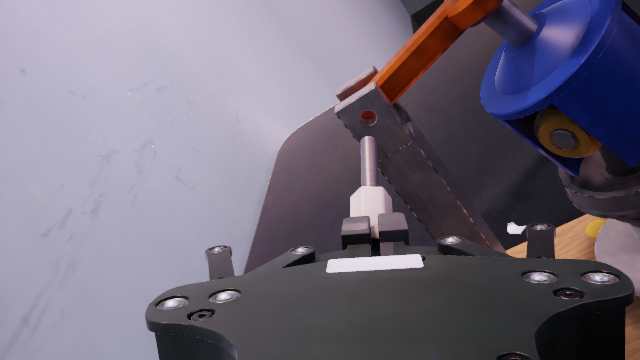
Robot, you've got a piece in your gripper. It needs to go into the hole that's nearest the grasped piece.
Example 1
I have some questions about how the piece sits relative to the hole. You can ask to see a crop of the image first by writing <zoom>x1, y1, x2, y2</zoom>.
<zoom>310, 100, 430, 220</zoom>
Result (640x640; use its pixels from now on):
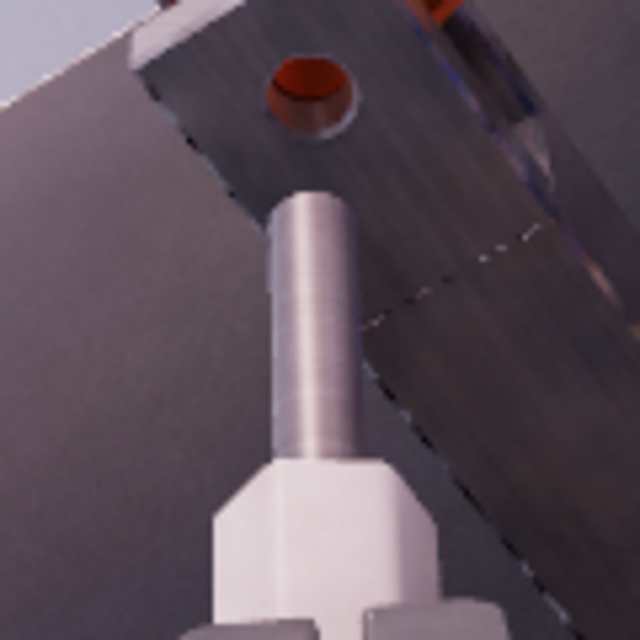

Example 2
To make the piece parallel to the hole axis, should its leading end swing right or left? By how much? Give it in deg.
0°

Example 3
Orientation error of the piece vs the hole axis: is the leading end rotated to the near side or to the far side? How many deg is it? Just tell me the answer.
near side, 14°

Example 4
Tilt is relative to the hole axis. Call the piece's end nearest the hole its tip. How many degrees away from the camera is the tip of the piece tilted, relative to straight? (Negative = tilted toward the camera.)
-14°

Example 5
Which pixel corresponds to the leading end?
(312, 214)

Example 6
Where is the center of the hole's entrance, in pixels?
(310, 96)

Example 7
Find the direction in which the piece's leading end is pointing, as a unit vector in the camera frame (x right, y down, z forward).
[0.04, -0.74, 0.67]

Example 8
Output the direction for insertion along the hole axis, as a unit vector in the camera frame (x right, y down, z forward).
[0.06, -0.56, 0.83]

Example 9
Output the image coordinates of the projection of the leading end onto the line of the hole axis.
(313, 216)

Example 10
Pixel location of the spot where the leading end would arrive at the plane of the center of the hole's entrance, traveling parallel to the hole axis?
(309, 94)

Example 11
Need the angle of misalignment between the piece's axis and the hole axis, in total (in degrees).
14°
